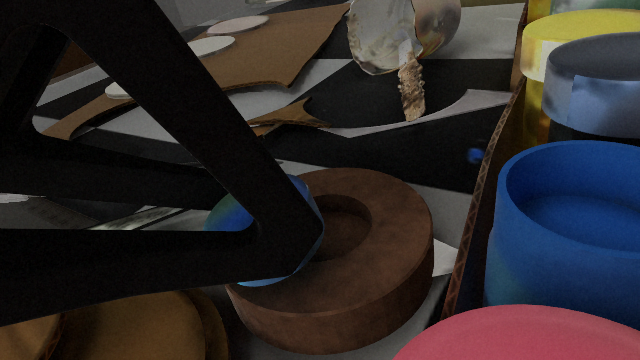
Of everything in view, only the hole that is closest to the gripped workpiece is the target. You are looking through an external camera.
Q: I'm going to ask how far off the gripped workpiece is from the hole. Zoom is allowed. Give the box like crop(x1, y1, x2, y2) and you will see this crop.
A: crop(90, 40, 410, 360)
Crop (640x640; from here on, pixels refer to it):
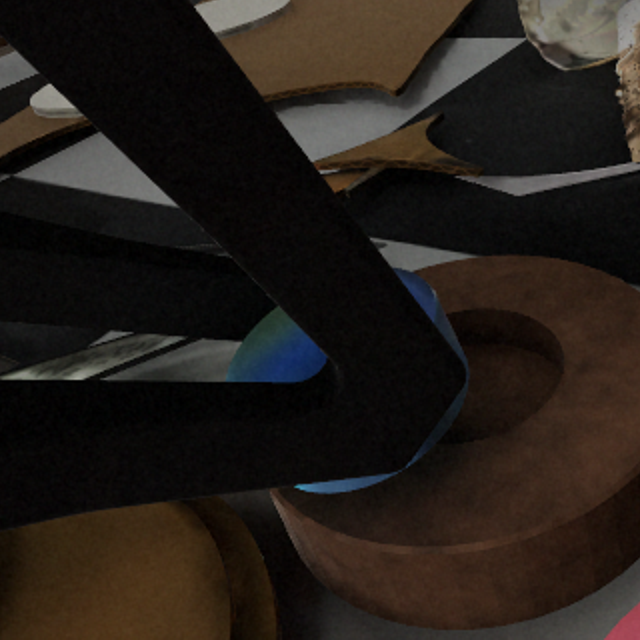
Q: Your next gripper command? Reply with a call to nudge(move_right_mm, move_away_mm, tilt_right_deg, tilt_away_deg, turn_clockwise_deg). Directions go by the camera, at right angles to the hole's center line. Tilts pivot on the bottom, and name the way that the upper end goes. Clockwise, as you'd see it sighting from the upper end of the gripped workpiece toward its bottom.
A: nudge(13.7, 6.8, 9, 1, 0)
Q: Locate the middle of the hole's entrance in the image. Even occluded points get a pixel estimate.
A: (462, 369)
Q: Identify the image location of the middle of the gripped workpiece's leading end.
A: (367, 403)
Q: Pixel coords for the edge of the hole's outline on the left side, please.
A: (363, 399)
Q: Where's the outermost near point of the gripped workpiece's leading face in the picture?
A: (383, 482)
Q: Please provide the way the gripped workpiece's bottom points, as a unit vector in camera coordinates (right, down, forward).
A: [0.34, 0.76, 0.56]
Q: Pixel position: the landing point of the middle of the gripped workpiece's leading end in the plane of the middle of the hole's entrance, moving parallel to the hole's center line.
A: (376, 428)
